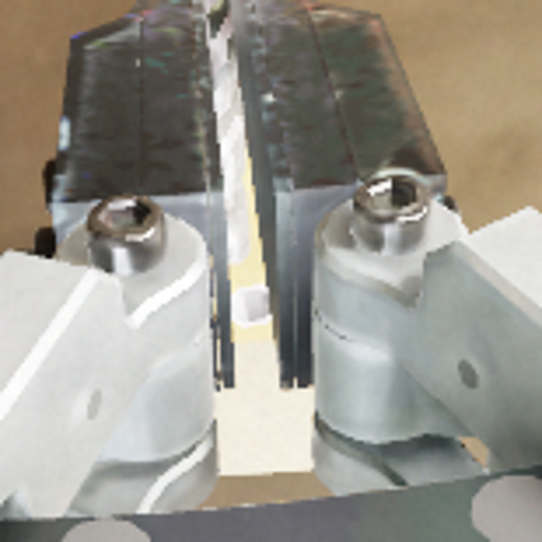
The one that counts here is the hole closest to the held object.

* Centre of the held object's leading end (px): (230, 250)
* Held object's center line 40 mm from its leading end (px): (215, 24)
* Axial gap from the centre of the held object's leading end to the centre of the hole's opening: 17.6 mm
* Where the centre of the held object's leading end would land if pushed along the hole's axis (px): (247, 330)
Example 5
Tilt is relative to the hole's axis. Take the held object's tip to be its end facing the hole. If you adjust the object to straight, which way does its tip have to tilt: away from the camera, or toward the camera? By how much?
Toward the camera, 3 degrees
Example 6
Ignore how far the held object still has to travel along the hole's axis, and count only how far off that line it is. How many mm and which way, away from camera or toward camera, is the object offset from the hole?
5.0 mm toward the camera.
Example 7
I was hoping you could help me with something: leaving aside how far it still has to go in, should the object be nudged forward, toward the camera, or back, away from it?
back
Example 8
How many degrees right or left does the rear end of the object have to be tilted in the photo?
6° left.
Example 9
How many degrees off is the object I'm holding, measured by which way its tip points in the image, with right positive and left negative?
-6°
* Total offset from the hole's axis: 5.2 mm
